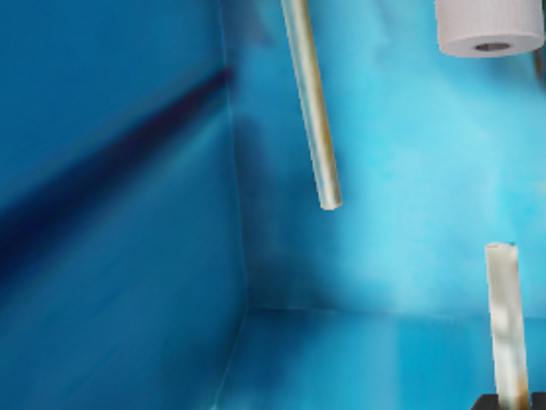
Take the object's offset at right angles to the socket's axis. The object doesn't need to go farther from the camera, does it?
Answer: Yes, it does.

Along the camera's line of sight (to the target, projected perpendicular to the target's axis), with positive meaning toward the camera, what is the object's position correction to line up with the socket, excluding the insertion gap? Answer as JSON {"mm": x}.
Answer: {"mm": -6.2}

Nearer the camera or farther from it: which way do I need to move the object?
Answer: Farther from it.

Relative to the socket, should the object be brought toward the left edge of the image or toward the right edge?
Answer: It should be brought toward the right edge.

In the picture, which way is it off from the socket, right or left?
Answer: left

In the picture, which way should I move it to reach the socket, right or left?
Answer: right
